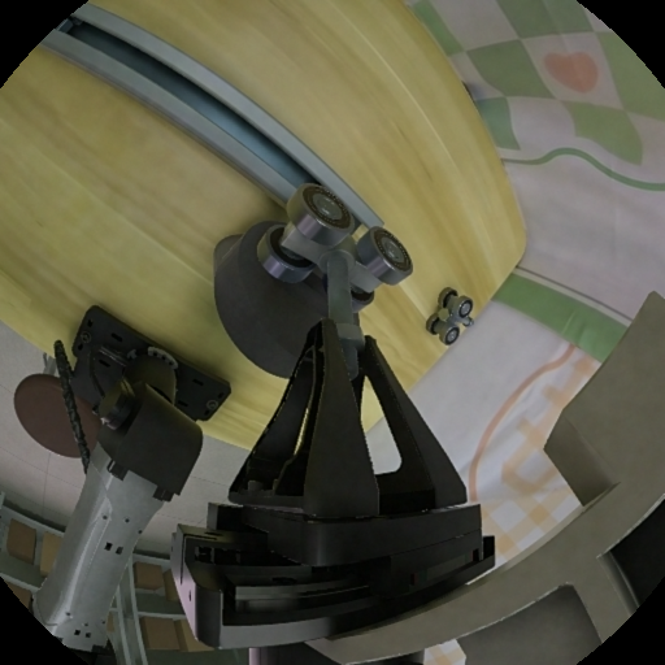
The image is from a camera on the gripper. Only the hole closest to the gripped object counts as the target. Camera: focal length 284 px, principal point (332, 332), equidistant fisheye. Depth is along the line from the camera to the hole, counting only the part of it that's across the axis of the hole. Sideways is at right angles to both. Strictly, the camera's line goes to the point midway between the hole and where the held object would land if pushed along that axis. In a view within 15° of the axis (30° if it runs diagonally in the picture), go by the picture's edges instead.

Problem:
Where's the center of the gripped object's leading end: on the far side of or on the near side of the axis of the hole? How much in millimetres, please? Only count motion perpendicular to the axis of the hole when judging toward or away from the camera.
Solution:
near side, 28 mm
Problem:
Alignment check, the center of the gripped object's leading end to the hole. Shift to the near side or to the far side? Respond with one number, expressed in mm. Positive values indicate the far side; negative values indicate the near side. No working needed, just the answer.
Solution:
+28
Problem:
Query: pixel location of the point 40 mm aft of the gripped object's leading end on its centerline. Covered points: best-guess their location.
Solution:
(355, 235)
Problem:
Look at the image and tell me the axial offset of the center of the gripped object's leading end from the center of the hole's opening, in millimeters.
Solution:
27 mm
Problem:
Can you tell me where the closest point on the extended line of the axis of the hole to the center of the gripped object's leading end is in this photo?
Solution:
(335, 269)
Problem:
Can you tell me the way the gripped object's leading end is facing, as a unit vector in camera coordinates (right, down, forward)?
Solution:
[-0.59, 0.42, 0.69]
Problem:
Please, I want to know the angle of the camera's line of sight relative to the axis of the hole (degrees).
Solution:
56 degrees
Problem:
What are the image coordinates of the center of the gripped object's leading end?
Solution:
(314, 275)
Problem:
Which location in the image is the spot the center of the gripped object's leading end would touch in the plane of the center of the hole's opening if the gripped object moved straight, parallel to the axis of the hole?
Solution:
(286, 294)
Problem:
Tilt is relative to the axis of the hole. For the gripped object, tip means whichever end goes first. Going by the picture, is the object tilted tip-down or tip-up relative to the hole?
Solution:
tip-down
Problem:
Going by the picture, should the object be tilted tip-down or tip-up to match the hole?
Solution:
tip-up
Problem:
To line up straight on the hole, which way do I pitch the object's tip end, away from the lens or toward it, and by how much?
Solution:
Toward the lens, 8°
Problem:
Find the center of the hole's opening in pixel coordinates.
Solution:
(309, 287)
